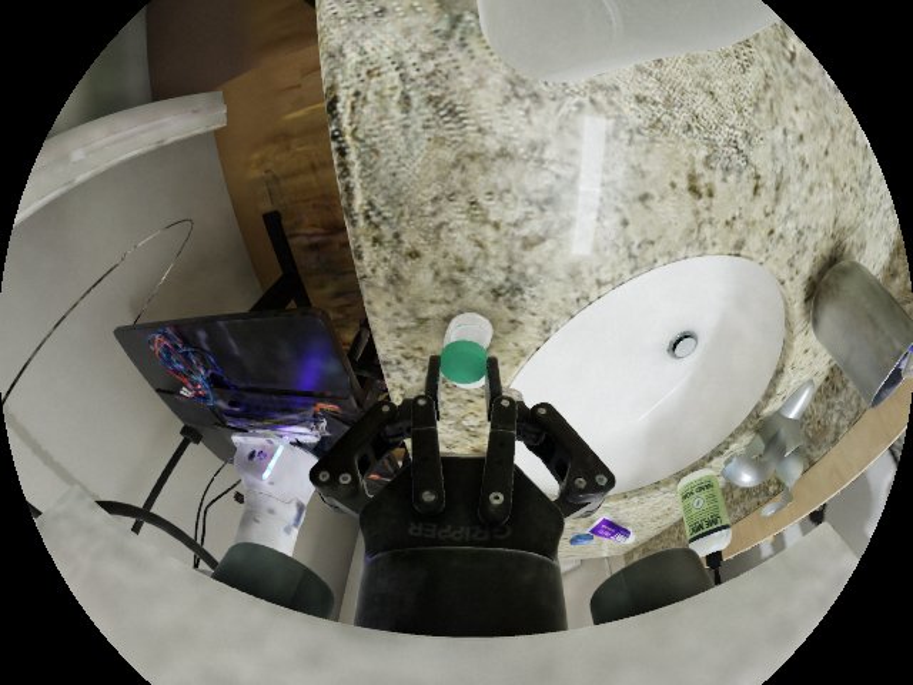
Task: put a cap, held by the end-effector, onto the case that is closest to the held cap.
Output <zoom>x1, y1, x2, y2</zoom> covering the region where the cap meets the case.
<zoom>390, 290, 540, 440</zoom>
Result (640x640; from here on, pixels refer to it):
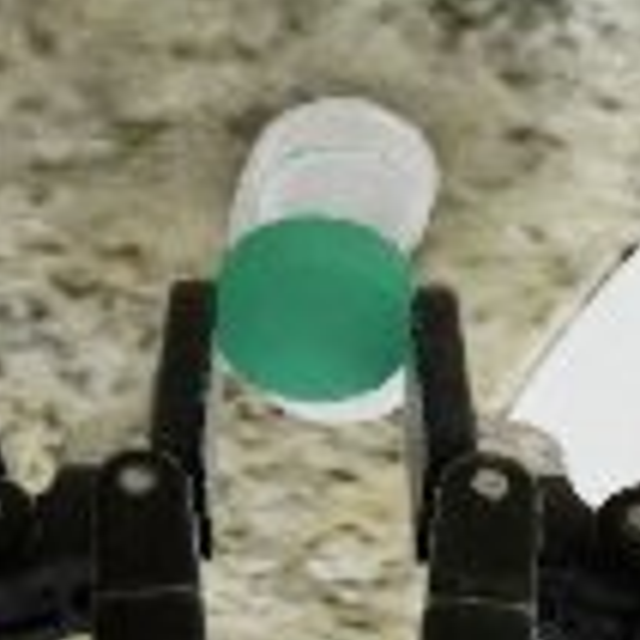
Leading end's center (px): (317, 295)
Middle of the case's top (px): (339, 213)
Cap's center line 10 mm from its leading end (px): (312, 342)
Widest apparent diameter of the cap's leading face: 211 px
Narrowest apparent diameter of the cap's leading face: 156 px
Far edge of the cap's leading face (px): (309, 368)
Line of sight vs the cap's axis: 43 deg
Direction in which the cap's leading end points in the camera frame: [0.08, -0.64, 0.76]
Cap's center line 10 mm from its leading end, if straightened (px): (311, 343)
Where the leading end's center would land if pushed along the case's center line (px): (322, 245)

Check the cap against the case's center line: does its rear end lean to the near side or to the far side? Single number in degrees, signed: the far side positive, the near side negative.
-1

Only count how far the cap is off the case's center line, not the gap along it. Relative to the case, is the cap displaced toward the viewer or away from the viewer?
Away from the viewer

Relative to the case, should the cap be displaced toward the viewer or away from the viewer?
Toward the viewer
